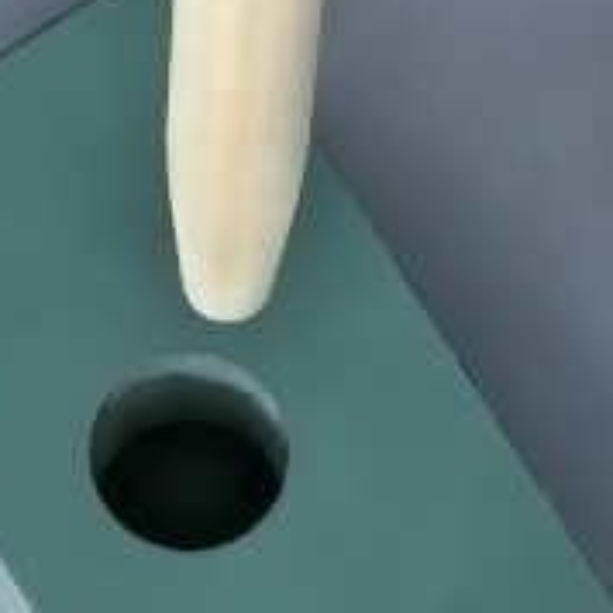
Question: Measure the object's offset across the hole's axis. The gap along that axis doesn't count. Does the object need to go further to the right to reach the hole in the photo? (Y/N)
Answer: N
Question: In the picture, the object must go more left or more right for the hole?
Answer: More left
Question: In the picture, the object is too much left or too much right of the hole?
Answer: Too much right
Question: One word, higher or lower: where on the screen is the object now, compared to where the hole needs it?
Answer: higher
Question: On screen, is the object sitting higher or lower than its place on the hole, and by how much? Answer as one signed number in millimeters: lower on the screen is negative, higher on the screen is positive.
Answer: +6 mm
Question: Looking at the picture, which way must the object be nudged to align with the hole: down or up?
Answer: Down
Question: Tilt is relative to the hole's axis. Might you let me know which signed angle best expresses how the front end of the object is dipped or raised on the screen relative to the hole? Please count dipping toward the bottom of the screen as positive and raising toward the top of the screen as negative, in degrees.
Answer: +4°
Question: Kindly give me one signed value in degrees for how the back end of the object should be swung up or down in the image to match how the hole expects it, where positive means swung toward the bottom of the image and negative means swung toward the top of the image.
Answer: +4°
